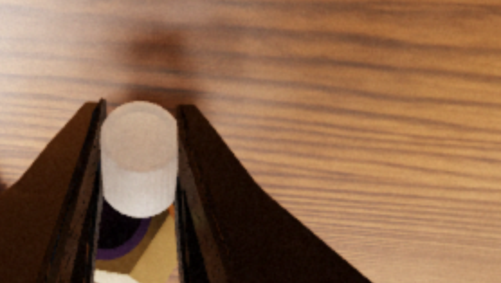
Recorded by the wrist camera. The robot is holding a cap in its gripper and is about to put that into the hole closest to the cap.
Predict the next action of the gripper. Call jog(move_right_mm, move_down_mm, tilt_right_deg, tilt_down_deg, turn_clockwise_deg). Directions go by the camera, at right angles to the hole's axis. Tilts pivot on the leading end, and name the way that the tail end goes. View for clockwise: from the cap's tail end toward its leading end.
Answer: jog(-12.2, 1.2, -16, 5, 0)
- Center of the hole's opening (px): [107, 208]
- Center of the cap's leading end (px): [139, 176]
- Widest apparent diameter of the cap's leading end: 82 px
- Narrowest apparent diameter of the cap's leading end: 78 px
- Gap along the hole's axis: 15.1 mm
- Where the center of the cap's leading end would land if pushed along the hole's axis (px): [154, 198]
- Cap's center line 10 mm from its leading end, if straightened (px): [126, 158]
